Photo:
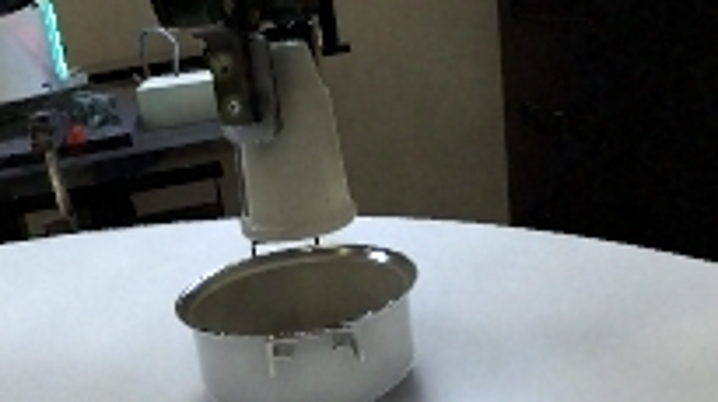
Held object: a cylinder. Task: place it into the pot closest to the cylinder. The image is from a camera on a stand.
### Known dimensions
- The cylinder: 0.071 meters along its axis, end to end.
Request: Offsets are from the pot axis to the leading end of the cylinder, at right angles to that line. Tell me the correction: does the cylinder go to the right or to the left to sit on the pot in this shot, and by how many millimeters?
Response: To the left, 5.1 millimeters
